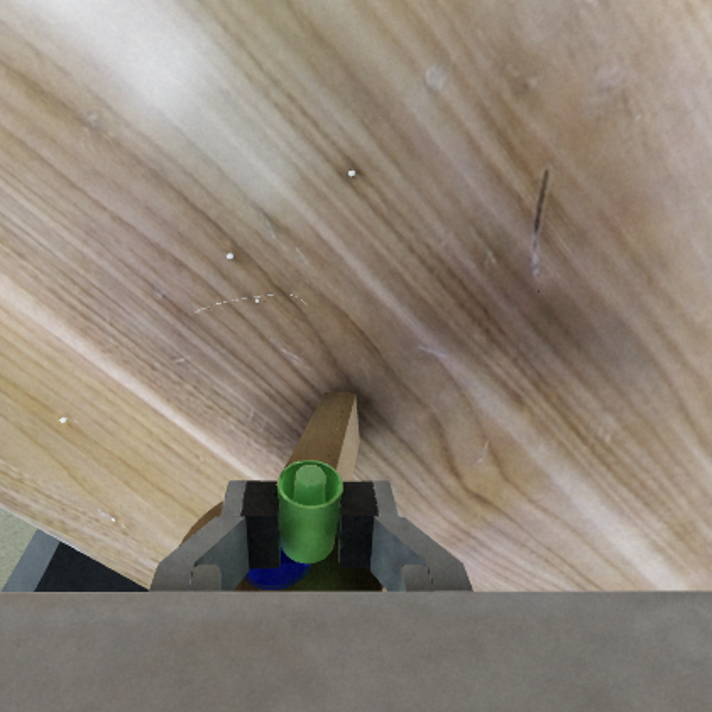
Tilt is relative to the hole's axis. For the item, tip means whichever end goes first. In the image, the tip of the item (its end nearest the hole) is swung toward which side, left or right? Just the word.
left
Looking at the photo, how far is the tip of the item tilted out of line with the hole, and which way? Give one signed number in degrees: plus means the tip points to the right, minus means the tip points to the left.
-8.1°
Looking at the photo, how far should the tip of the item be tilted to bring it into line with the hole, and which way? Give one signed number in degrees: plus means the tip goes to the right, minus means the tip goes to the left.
8.1°
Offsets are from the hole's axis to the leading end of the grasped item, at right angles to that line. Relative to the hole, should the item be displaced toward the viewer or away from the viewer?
Away from the viewer
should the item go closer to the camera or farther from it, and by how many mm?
farther from the camera, 2 mm
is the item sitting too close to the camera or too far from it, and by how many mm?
too close to the camera, 2 mm
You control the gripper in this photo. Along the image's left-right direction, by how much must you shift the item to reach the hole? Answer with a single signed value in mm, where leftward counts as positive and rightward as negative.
+10 mm
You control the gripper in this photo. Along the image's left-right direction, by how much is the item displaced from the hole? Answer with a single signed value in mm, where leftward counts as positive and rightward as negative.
-10 mm
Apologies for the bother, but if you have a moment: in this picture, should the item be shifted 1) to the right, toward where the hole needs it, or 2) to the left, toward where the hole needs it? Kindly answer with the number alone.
2
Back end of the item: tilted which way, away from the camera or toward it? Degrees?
Toward the camera, 5.0°
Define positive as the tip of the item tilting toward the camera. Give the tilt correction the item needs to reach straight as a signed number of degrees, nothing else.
5.0
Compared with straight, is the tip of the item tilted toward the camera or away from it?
The tip is tilted 5.0° away from the camera.
